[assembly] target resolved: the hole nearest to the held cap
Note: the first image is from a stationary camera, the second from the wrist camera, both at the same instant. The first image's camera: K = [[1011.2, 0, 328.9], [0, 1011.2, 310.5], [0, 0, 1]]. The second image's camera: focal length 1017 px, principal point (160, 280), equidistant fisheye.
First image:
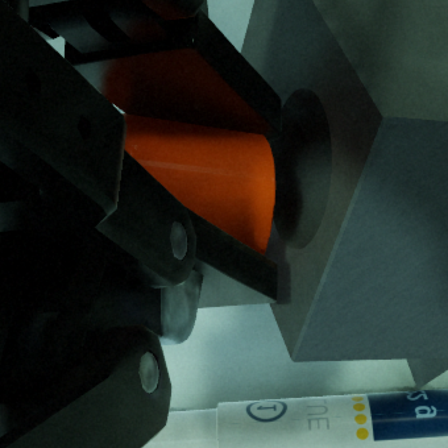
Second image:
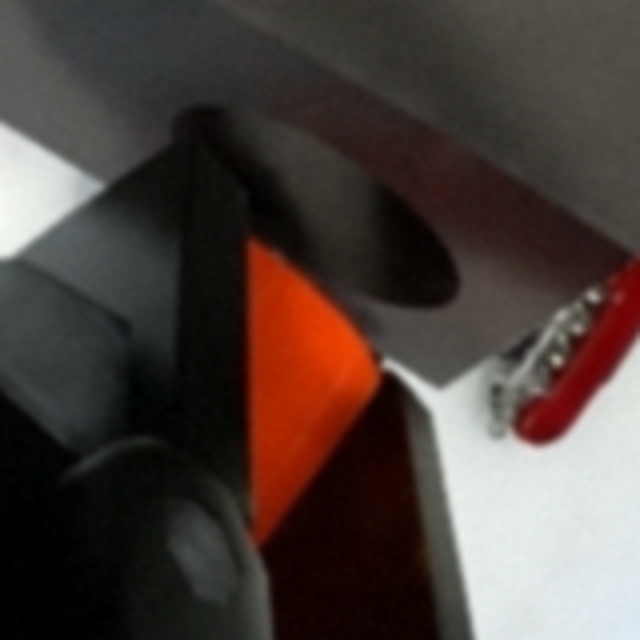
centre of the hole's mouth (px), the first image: (297, 169)
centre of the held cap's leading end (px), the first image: (249, 209)
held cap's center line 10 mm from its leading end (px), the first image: (195, 202)
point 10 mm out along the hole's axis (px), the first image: (244, 166)
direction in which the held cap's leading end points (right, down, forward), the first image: [0.92, 0.08, 0.39]
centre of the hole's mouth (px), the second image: (311, 213)
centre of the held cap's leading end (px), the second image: (256, 300)
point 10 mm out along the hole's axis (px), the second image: (249, 311)
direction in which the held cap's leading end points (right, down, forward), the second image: [0.61, -0.76, 0.24]
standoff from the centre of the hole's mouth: 6.4 mm
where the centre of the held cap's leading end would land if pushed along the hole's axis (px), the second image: (292, 244)
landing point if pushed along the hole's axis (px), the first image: (282, 210)

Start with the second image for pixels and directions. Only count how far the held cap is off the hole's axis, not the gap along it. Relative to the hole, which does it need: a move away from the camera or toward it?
toward

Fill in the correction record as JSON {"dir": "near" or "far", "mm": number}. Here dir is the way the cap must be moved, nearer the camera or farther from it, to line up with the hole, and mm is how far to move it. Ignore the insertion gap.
{"dir": "near", "mm": 9.7}

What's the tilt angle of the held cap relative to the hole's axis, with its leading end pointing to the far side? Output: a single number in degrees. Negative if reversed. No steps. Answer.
+2

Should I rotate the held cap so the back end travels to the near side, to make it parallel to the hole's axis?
no

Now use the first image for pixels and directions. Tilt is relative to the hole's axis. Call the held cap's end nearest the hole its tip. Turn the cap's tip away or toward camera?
away

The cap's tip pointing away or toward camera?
toward

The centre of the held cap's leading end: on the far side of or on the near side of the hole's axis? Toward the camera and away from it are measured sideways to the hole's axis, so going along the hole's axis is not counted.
far side

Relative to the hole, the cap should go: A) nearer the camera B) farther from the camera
A
